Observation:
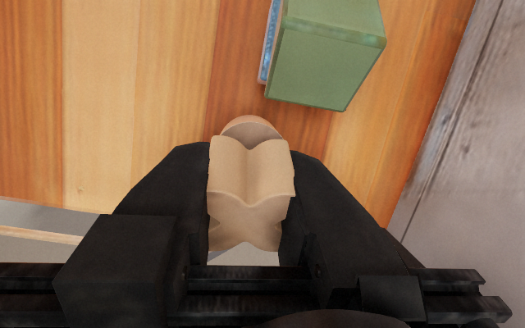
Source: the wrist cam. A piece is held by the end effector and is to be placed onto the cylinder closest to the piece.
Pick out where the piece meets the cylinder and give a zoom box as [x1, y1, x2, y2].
[180, 100, 370, 290]
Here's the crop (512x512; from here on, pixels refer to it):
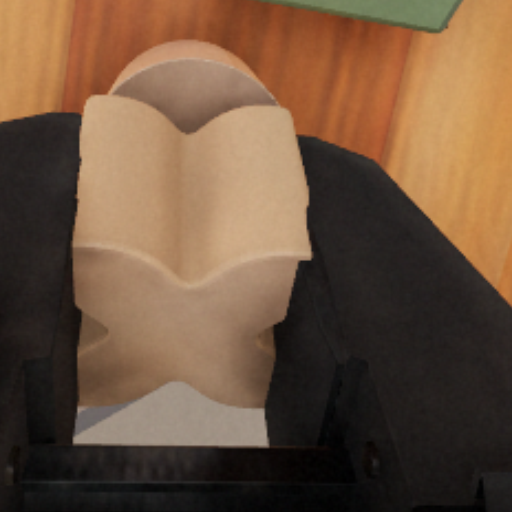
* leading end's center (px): [183, 180]
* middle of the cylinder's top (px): [190, 165]
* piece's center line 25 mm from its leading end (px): [183, 337]
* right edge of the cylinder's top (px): [297, 163]
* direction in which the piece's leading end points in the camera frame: [-0.05, -0.61, 0.79]
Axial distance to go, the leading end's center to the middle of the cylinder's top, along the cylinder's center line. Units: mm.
Hard to tell when looking along the axis: roughly 0 to 9 mm. A side view would settle it.
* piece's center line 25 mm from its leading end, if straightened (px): [185, 254]
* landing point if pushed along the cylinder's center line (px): [182, 169]
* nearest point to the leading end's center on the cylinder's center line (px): [191, 176]
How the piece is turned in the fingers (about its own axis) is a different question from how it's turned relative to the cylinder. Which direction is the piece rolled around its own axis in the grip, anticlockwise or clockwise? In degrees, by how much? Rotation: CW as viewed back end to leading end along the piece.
0 deg
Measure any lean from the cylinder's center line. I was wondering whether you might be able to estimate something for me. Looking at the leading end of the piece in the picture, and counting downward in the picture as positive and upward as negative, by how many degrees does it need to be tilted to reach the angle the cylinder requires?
+22°
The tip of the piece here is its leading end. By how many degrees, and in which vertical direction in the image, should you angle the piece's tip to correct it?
22° down
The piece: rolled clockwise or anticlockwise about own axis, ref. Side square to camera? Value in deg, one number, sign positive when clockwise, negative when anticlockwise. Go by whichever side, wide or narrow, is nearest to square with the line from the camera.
4
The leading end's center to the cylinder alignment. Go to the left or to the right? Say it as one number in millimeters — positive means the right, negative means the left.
1.1
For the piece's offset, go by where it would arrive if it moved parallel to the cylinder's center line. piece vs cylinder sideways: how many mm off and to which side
1.1 mm, left
